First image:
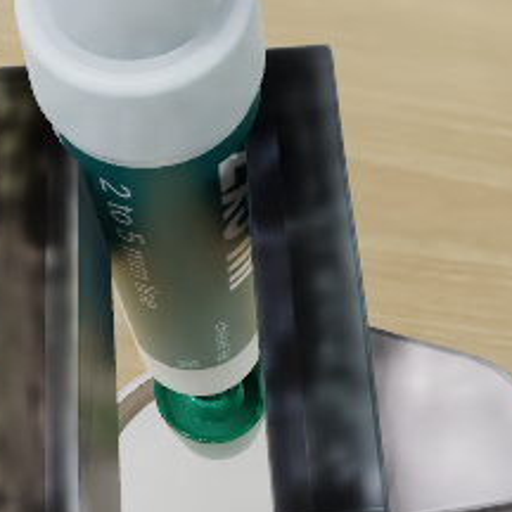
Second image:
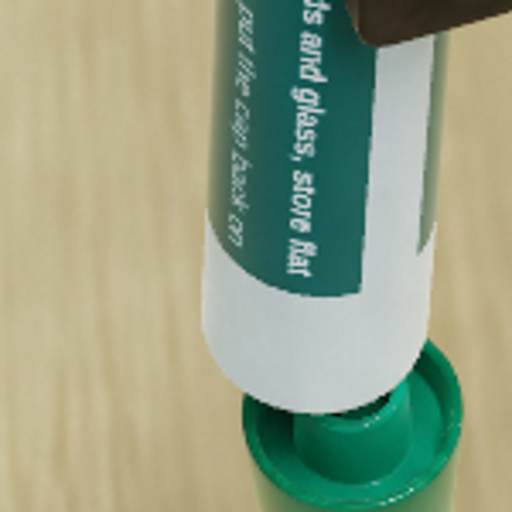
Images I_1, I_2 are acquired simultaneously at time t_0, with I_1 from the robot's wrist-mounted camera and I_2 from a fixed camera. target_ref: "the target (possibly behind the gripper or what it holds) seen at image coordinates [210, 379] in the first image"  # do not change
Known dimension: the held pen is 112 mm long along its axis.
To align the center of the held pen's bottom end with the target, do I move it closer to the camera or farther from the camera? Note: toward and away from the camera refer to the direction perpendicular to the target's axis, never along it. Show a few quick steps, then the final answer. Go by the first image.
The first image: leading end at (200, 336), target at (210, 379)
The second image: leading end at (314, 319), target at (351, 380)
Let g be the gap along the axis, d the offset away from the first image's camera, and s the offset to the right in the first image
s ≈ -0.3 mm
In the first image it looks 6.6 mm out along the axis: 0.27 g + 0.96 d = 6.6
In the second image it looks 5.0 mm out along the axis: 0.48 g - 0.37 d + 0.79 s = 5.0
Solving: g = 13.3 mm, d = 3.1 mm
Final answer: Closer
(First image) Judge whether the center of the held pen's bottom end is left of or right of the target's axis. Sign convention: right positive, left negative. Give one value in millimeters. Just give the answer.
-0.3
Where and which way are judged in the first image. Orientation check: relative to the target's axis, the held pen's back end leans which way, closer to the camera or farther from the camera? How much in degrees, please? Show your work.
If it were straight, the held pen would be seen about 18° from end-on
It's seen about 14° from end-on
Its back end leans 18 - 14 = 4° closer to the camera, so its leading end points farther from the camera
Final answer: 4 deg closer
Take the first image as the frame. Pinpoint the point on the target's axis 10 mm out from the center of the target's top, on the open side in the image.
(206, 362)
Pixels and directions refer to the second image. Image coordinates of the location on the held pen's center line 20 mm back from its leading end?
(323, 183)
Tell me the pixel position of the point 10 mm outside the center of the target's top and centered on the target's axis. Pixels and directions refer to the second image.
(348, 320)
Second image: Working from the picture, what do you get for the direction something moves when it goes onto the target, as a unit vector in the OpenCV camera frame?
[0.03, 0.56, 0.82]
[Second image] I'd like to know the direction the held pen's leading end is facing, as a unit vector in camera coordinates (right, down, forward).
[-0.03, 0.59, 0.81]
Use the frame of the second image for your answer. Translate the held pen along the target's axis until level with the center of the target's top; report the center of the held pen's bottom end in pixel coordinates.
(318, 398)
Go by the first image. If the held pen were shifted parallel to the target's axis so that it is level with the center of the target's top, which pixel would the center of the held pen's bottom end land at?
(204, 361)
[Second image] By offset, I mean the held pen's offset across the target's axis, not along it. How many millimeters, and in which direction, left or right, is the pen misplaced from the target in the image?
2.8 mm, left
